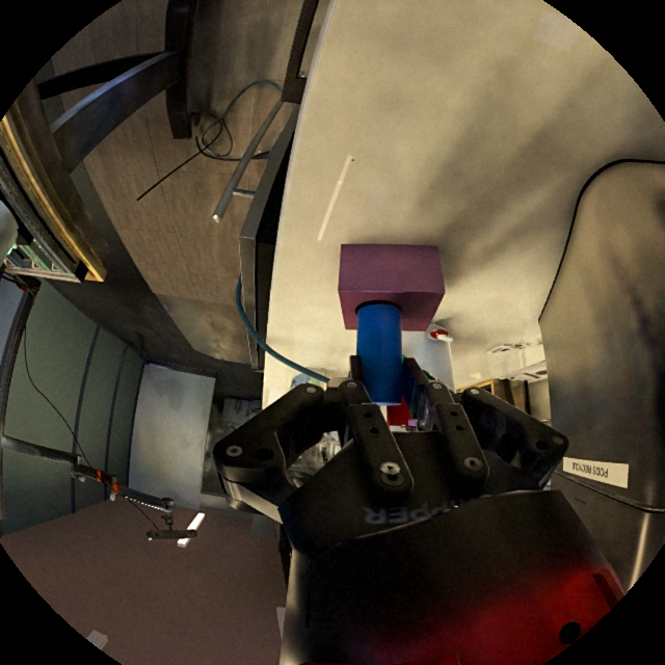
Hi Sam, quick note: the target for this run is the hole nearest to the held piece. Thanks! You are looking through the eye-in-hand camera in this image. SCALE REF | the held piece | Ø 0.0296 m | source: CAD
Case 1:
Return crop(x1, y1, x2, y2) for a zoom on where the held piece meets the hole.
crop(280, 250, 440, 410)
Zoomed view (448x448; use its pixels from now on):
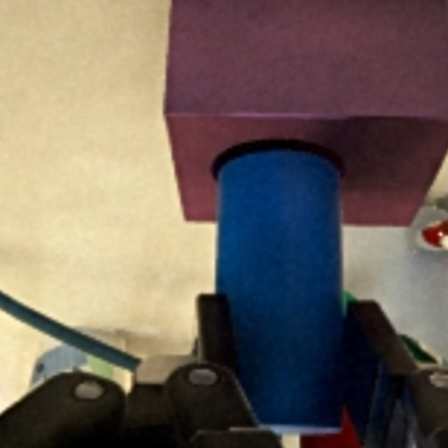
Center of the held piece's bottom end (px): (279, 175)
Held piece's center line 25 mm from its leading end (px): (279, 275)
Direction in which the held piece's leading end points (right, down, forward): [0.06, -0.94, 0.32]
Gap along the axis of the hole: 2.1 mm
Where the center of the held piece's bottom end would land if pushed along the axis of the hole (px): (279, 167)
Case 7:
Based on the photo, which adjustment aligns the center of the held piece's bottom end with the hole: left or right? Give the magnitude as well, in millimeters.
0.2 mm left
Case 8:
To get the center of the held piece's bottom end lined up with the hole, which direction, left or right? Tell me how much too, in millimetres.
0.2 mm left
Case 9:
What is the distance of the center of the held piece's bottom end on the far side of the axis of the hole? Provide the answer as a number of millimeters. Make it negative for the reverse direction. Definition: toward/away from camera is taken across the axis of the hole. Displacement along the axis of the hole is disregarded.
-2.2
